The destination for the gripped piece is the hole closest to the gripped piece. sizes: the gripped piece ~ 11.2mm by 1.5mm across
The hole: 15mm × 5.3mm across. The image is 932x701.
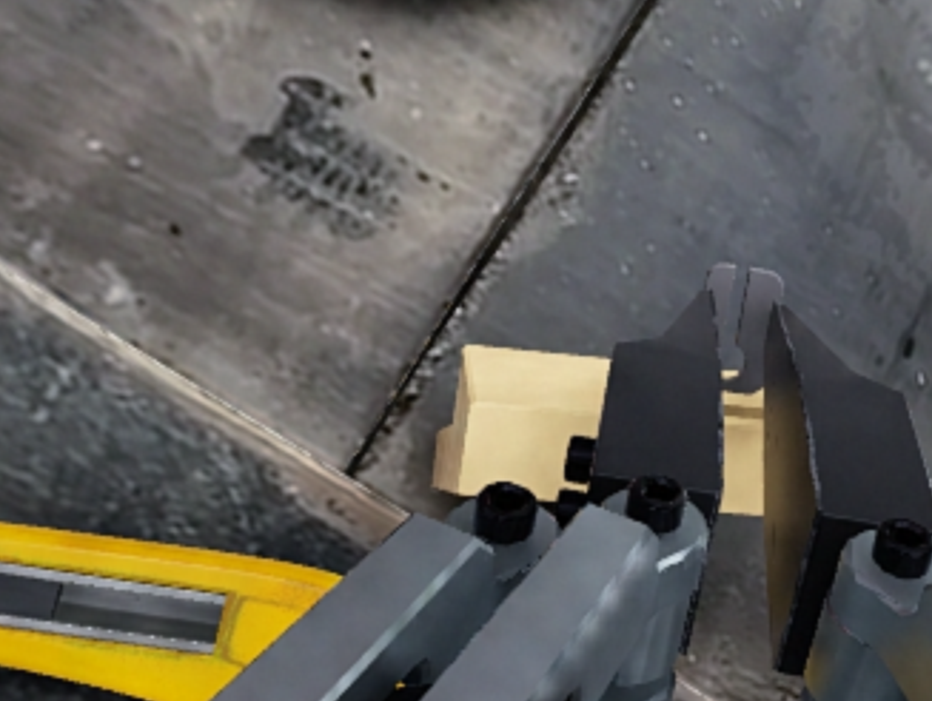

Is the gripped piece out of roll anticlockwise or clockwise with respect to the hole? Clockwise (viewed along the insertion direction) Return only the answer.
clockwise
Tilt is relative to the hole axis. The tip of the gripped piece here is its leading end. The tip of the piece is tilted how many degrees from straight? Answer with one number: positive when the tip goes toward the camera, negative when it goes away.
-4.3°
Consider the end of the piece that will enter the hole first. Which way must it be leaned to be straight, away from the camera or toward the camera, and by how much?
Toward the camera, 4.3°
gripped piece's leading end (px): [724, 390]
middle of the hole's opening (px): [727, 410]
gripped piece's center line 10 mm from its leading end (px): [736, 326]
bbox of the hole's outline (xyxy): [674, 399, 780, 421]
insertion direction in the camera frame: [-0.16, 0.97, 0.19]
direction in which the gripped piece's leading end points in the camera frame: [-0.16, 0.95, 0.26]
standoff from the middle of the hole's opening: 3.0 mm
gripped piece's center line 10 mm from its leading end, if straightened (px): [735, 325]
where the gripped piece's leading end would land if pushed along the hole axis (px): [720, 409]
